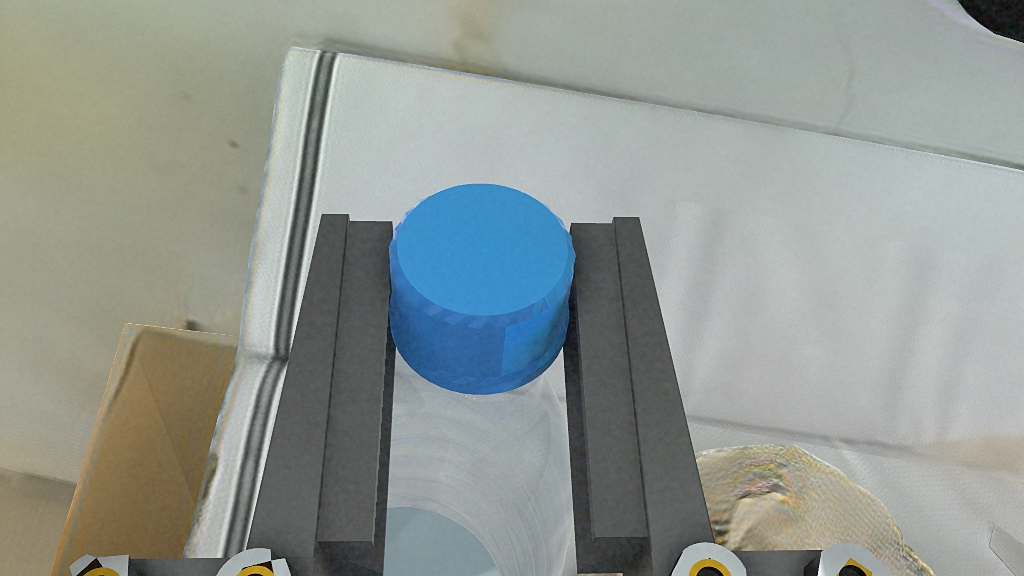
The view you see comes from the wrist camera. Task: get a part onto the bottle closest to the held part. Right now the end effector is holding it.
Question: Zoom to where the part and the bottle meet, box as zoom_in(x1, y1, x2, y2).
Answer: zoom_in(360, 220, 680, 540)
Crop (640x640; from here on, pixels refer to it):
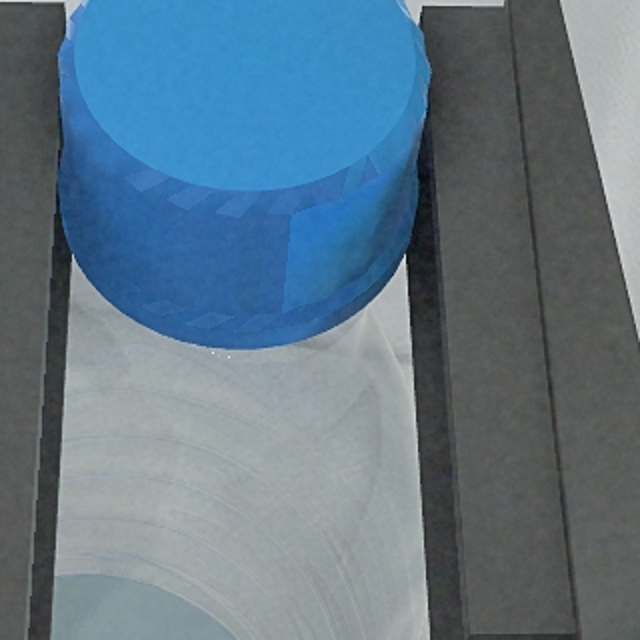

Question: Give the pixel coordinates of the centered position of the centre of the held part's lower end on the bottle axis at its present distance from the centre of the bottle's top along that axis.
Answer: (255, 210)

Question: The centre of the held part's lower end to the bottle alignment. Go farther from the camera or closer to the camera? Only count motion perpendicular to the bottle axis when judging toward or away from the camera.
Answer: Closer

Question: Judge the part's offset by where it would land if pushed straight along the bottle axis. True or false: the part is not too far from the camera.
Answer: False

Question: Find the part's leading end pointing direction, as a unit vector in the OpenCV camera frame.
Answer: [-0.06, 0.59, 0.80]

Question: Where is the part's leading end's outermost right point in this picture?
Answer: (412, 231)

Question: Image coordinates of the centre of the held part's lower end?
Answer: (238, 194)

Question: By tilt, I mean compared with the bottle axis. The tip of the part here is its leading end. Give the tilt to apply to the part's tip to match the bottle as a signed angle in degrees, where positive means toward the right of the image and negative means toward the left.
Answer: -7°

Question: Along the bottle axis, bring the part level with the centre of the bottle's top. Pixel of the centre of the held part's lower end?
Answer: (231, 219)

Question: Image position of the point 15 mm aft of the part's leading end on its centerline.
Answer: (243, 95)

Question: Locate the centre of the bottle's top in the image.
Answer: (248, 235)

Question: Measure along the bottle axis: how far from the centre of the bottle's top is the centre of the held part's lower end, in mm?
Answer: 4.3 mm
